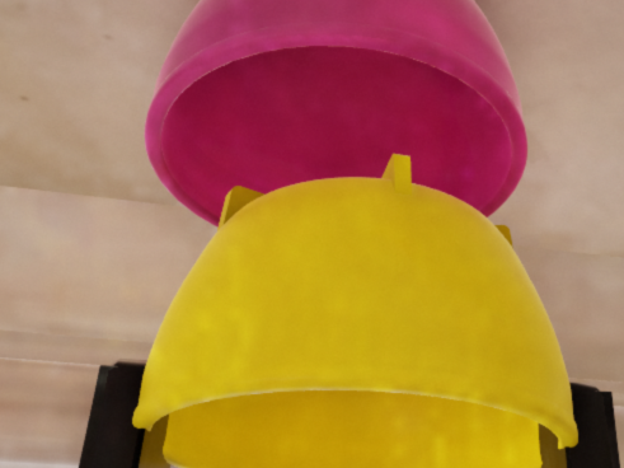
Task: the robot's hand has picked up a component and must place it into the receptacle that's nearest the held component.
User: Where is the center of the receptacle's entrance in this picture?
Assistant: [337, 168]
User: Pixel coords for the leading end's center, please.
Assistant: [364, 230]
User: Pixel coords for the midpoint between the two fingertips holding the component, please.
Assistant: [358, 369]
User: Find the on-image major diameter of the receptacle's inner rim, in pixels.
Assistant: 354
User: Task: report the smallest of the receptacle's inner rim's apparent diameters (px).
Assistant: 203
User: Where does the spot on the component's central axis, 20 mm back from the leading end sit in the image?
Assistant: [359, 352]
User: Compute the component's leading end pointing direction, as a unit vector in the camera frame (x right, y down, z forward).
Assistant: [0.02, -0.88, 0.47]
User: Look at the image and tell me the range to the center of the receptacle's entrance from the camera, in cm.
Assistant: 12.7 cm
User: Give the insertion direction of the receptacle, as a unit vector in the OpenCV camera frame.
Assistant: [0.01, -0.87, 0.49]
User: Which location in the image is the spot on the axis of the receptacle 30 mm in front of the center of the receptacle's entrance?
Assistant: [329, 348]
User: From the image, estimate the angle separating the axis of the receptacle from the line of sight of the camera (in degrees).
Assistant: 55
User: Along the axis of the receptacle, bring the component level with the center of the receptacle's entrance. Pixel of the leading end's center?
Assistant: [365, 182]
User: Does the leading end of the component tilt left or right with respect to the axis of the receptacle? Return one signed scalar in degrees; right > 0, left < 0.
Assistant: 1
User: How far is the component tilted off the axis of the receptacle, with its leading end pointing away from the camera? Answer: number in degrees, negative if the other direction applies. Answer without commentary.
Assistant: -1
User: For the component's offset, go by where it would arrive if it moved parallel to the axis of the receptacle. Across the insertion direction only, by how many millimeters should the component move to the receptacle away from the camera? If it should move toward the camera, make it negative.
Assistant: -3.6 mm
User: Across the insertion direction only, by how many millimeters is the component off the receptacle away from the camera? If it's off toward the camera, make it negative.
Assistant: +3.6 mm
